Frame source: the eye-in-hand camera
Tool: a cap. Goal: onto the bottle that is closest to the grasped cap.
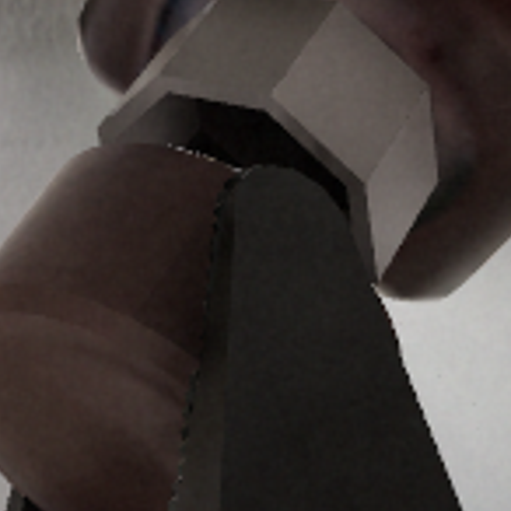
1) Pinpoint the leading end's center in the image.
(219,289)
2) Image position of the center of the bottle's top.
(234,202)
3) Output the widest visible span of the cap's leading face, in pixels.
409 px
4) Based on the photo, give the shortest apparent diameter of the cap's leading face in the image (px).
221 px
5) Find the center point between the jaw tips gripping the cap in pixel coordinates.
(185,248)
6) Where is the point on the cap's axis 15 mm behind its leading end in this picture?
(112,453)
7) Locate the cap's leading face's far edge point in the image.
(159,373)
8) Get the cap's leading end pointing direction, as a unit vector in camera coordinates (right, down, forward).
[0.54, -0.58, 0.62]
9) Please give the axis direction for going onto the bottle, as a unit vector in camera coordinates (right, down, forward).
[0.52, -0.51, 0.69]
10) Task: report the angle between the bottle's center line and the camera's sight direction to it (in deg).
48°
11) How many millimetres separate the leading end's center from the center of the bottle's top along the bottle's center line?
7.1 mm
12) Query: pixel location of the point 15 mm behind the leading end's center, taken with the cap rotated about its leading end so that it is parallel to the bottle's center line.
(116,441)
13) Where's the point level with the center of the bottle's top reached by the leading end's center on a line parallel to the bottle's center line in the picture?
(263,225)
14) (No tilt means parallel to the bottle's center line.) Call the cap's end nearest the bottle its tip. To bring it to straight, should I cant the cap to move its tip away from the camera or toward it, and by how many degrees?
Tip away from the camera, 6°
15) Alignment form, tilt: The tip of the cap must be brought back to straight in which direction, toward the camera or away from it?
The tip must be brought back 6° away from the camera.
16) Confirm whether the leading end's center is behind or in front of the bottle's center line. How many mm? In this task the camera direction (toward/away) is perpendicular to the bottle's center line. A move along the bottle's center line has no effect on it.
behind, 0.2 mm
